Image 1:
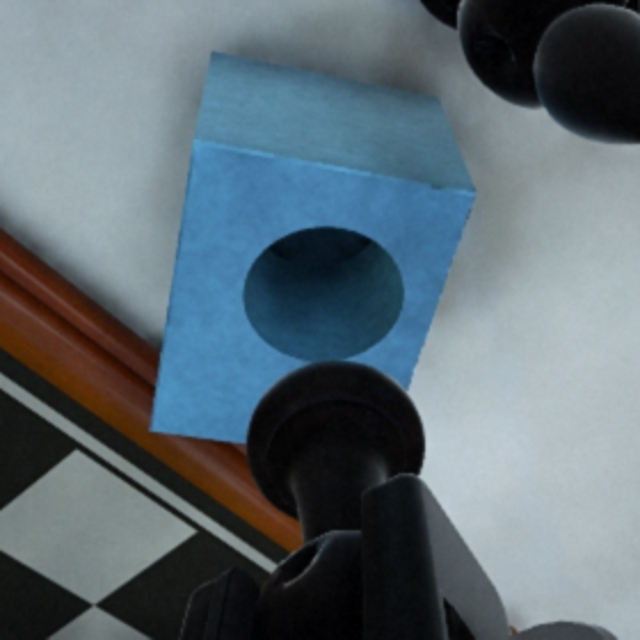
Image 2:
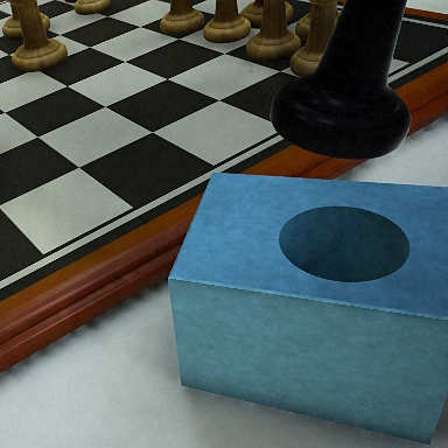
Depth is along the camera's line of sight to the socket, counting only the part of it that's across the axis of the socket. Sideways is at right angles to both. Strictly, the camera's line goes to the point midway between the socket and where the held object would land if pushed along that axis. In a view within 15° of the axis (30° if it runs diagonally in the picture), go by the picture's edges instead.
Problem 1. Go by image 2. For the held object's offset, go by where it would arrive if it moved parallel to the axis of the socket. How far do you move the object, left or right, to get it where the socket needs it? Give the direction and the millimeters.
4.2 mm right
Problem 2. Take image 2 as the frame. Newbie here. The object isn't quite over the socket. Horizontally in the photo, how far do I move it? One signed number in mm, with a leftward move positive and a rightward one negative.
-4.2 mm
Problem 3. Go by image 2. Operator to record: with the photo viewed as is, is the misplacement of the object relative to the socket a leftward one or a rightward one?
Leftward
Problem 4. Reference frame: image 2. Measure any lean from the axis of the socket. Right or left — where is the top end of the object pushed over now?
It is pushed over to the right.
